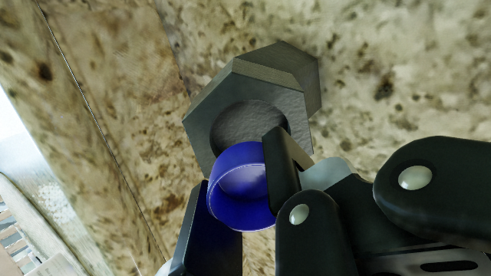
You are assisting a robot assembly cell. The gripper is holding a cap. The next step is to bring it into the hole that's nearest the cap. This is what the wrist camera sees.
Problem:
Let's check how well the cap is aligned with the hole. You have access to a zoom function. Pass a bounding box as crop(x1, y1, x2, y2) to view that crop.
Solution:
crop(170, 80, 360, 270)
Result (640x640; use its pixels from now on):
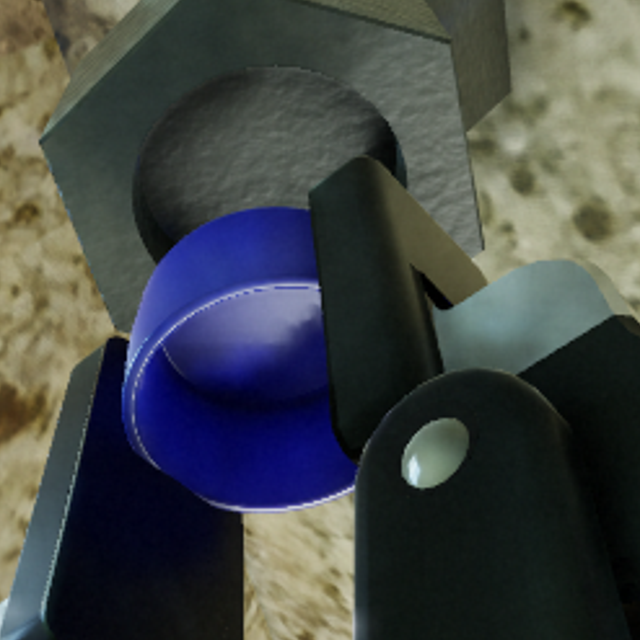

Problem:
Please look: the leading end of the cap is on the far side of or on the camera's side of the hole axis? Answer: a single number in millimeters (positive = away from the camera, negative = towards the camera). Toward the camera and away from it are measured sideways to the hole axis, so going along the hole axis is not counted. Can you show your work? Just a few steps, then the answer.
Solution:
Leading end at [267, 309], hole at [270, 199]
Gap along the axis ≈ 19.1 mm
Pushed straight in, it lands at [263, 224]
Its miss has a component of 24.4 px away from the camera
Scale that way ≈ 6.83 px/mm
Offset = 24.4 / 6.83 = 3.6 mm
=> +3.6

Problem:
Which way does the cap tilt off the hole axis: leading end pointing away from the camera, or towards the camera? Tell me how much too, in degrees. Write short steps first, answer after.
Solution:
If it were straight, the cap would be seen about 35° from end-on
It's seen about 39° from end-on
Its rear end leans 39 - 35 = 4° away from the camera, so its leading end points towards the camera
=> towards, 4 degrees
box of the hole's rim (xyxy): [132, 66, 407, 314]
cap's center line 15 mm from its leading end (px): [280, 407]
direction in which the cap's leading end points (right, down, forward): [-0.07, -0.51, 0.85]
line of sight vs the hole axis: 28 degrees
